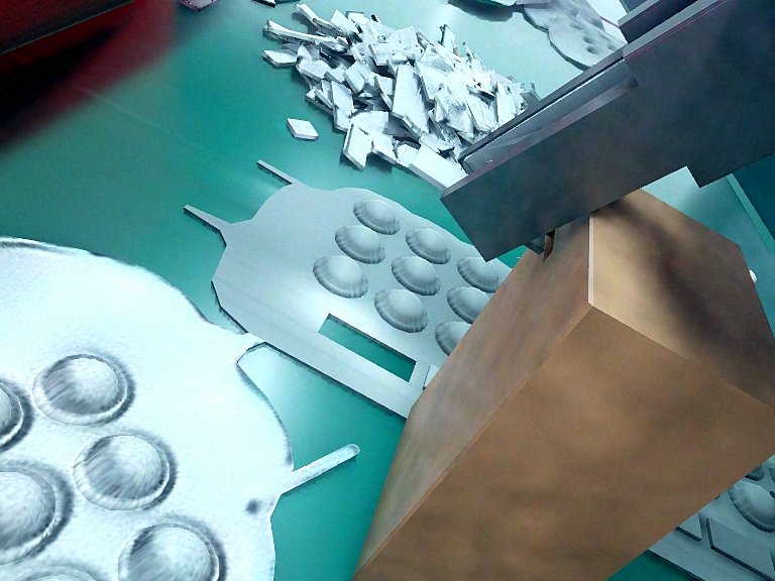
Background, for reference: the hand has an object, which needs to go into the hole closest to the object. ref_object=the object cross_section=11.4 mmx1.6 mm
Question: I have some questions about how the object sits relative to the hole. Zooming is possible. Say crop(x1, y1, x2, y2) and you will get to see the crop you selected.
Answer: crop(390, 70, 620, 300)
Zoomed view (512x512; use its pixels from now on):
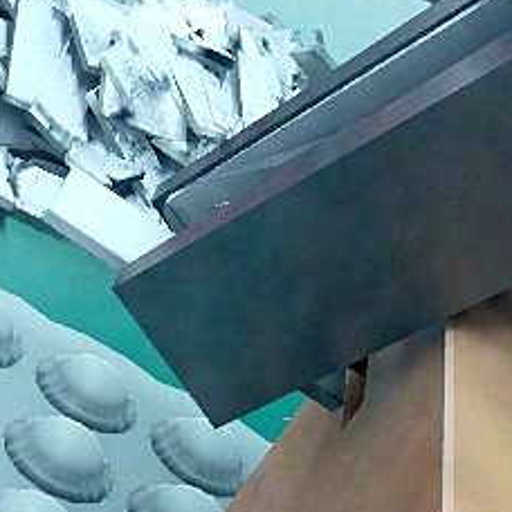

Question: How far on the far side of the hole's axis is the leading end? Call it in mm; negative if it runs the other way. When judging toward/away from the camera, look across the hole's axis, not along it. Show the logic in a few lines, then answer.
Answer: Leading end at (342, 381), hole at (356, 383)
Gap along the axis ≈ 1.3 mm
Pushed straight in, it lands at (354, 388)
Its miss has a component of 1.3 px closer to the camera
Scale that way ≈ 2.24 px/mm
Offset = 1.3 / 2.24 = 0.6 mm
Answer: -0.6

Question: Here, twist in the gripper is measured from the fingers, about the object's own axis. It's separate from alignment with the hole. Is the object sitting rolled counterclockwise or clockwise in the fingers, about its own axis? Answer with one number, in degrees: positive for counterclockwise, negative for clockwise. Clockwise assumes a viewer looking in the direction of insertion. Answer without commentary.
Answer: 1
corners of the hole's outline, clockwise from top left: (370, 337), (363, 402), (340, 432), (349, 366)
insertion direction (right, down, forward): [0.87, 0.49, 0.04]
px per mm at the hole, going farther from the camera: 2.2
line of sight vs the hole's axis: 78°
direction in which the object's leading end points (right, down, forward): [0.84, 0.54, 0.09]
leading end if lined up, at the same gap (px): (343, 376)
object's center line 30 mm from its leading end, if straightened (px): (64, 223)
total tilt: 5°
